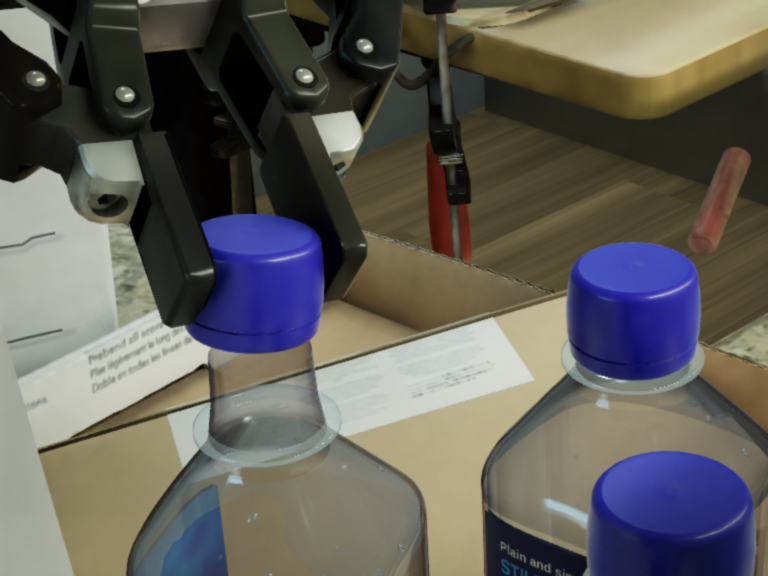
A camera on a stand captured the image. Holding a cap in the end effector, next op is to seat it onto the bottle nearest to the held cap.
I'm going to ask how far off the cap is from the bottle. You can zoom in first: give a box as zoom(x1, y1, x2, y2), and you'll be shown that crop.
zoom(100, 160, 330, 390)
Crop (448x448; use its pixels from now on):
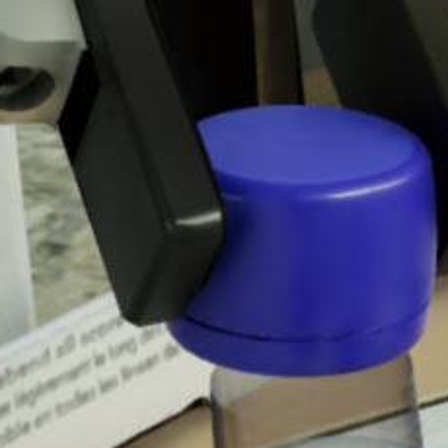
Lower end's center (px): [296, 327]
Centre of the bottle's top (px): [311, 372]
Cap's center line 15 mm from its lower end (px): [298, 201]
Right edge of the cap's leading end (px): [427, 326]
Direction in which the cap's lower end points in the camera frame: [-0.04, 0.93, 0.37]
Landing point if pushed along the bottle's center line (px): [300, 368]
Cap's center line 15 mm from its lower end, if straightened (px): [284, 207]

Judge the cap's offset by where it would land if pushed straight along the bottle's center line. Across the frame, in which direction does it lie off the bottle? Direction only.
left

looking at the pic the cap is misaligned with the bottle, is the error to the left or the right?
to the left

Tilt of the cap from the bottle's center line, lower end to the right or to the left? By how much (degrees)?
6° left

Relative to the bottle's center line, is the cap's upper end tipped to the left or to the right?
Right

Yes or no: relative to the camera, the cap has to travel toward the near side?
Yes

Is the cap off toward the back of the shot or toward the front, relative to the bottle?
Toward the back

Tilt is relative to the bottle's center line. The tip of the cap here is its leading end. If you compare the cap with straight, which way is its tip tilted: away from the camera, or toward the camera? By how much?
Toward the camera, 5 degrees

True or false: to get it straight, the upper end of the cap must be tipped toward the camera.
True
